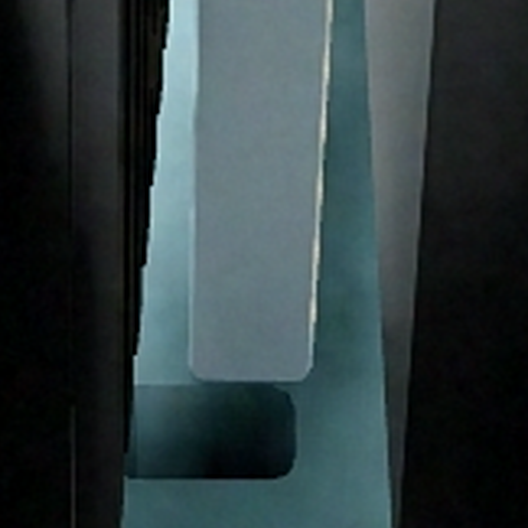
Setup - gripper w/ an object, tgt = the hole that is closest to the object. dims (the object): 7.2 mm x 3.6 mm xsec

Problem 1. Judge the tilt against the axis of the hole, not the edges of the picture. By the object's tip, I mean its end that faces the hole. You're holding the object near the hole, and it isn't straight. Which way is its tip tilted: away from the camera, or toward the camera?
toward
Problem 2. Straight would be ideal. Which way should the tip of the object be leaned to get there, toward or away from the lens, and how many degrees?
Away from the lens, 2°
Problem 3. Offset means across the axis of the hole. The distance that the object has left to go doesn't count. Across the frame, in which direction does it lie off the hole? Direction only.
right
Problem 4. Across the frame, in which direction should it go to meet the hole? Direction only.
left
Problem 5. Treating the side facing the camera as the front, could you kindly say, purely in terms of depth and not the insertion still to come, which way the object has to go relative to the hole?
Toward the front
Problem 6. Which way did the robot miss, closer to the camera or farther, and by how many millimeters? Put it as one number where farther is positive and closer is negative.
+2.0 mm
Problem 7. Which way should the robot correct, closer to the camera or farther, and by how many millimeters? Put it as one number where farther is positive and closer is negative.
-2.0 mm
